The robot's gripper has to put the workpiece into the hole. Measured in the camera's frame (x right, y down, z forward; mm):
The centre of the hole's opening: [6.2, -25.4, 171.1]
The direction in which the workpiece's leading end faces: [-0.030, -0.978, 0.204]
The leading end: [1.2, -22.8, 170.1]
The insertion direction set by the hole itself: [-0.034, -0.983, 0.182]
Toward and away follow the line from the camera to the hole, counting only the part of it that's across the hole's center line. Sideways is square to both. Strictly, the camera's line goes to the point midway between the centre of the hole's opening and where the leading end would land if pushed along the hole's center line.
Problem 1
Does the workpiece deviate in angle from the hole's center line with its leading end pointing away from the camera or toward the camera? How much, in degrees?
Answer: Away, 1.3°
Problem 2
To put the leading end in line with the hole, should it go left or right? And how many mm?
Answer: Right, 5.0 mm
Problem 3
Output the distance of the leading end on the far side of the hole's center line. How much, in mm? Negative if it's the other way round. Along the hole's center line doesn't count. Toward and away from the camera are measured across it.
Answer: -0.7
